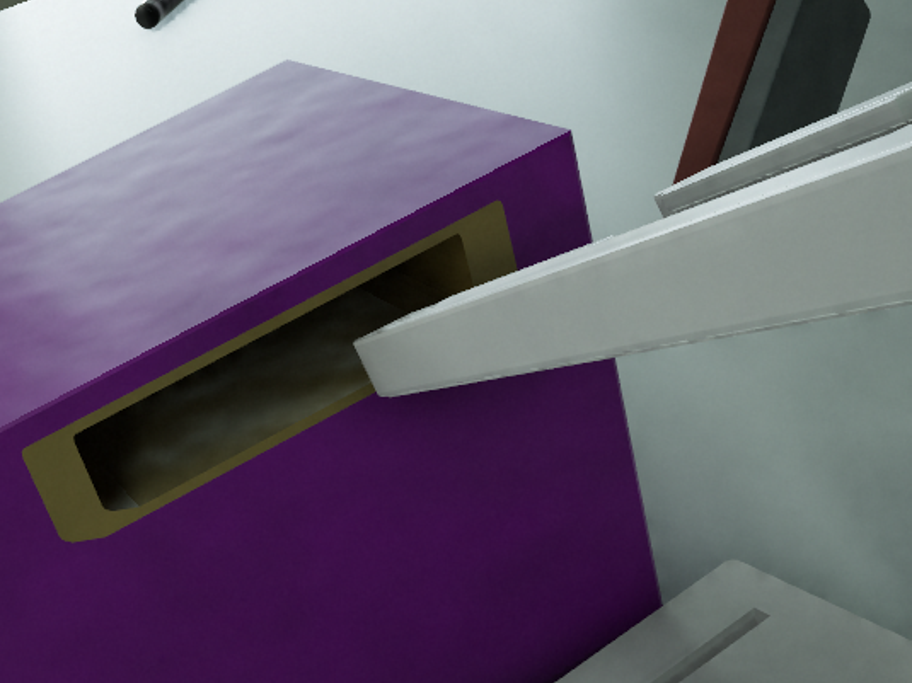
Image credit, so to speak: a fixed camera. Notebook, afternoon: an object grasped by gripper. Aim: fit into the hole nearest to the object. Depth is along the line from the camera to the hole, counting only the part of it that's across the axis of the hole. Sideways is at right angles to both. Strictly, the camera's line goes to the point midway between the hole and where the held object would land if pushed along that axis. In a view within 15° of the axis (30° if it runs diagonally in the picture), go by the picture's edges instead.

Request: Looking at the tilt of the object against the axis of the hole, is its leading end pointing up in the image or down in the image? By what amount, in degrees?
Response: Down, 14°

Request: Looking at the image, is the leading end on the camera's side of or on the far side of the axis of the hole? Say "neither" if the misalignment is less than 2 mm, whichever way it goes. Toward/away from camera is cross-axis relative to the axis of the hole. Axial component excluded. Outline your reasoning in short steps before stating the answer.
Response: Leading end at [546, 282], hole at [284, 377]
Gap along the axis ≈ 4.7 mm
Pushed straight in, it lands at [517, 270]
Its miss has a component of 145.4 px away from the camera
Scale that way ≈ 7.98 px/mm
Offset = 145.4 / 7.98 = 18.2 mm
Final answer: Far side

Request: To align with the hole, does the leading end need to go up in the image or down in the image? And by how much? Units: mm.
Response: Down, 20.3 mm

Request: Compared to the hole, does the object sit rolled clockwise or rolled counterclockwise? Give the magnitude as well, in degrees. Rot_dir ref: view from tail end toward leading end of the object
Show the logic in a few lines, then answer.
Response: Across its leading end, its midline runs from [532, 253] to [561, 312]
Matched to the hole, that would run from [531, 253] to [561, 311]
So it's rolled about 1° clockwise
Final answer: Clockwise, 1°

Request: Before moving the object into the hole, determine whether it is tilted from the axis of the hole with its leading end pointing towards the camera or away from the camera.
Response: Away

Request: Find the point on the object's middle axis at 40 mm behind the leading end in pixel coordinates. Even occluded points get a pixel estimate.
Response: [790, 201]

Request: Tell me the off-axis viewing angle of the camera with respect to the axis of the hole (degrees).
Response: 35°

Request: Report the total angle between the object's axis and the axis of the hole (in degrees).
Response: 29°
